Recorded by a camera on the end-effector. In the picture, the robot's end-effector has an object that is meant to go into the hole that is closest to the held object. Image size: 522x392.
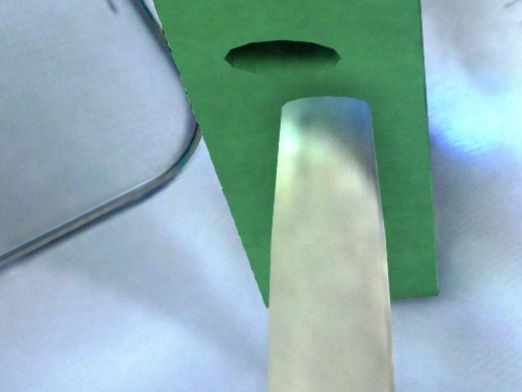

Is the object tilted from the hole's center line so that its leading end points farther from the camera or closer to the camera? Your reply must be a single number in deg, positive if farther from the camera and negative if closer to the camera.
-0.1
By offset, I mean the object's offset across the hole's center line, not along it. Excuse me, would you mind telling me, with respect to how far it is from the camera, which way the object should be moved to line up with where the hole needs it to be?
Farther from the camera
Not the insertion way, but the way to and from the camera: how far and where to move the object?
1.9 mm farther from the camera
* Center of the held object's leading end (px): (326, 106)
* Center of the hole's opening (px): (282, 58)
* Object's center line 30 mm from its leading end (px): (330, 348)
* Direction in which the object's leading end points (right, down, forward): [-0.02, -0.91, 0.41]
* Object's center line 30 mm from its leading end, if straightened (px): (332, 347)
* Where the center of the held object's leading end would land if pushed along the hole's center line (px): (324, 47)
